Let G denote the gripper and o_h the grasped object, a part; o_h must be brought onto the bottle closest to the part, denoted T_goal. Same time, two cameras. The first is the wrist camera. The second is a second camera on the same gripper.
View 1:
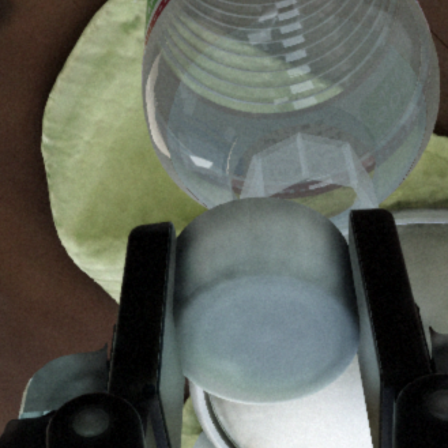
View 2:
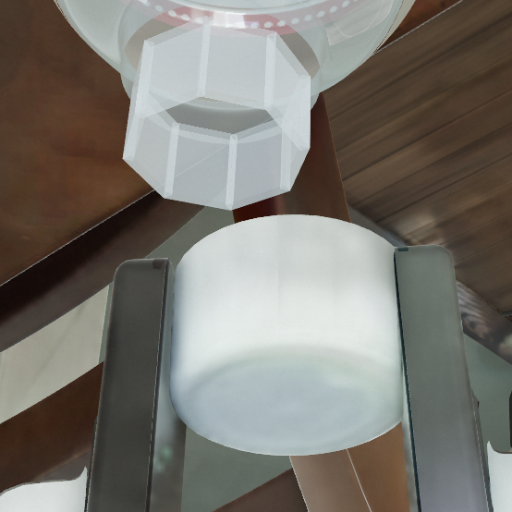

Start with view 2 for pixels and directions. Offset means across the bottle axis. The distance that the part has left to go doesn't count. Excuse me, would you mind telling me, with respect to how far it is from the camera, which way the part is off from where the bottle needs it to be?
Too far from the camera
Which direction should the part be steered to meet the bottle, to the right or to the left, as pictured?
It should be steered to the left.
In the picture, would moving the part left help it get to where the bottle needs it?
Yes
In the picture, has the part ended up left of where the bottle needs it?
No
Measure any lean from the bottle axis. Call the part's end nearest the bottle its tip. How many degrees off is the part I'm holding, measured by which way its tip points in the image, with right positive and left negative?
-1.5°
